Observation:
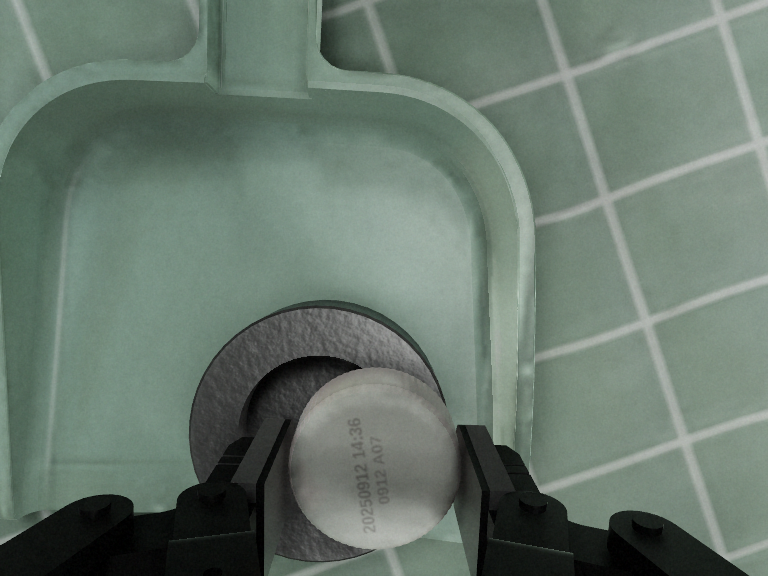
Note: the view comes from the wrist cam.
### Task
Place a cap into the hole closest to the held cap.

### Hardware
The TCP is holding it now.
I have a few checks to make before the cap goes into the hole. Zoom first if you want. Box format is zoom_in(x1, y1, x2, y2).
zoom_in(220, 146, 650, 576)
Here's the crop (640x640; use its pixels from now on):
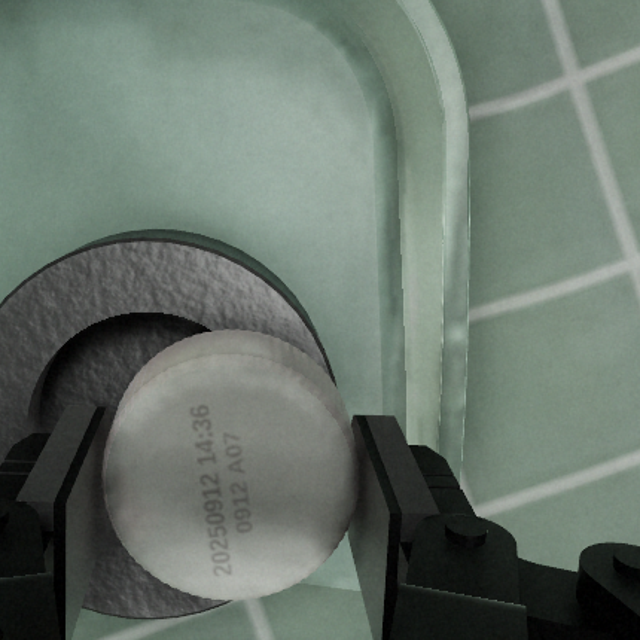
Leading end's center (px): (232, 444)
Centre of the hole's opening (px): (147, 431)
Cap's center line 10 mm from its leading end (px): (230, 469)
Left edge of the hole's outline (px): (28, 408)
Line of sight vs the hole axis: 18 degrees
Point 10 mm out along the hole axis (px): (140, 450)
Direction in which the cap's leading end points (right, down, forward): [0.01, -0.15, 0.99]
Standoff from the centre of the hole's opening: 3.1 mm
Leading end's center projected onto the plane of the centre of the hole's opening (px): (232, 438)
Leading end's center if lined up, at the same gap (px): (145, 437)
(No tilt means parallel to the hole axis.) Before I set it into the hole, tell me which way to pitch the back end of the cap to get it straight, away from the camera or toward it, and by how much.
Toward the camera by 5°
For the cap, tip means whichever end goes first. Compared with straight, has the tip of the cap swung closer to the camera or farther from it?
closer
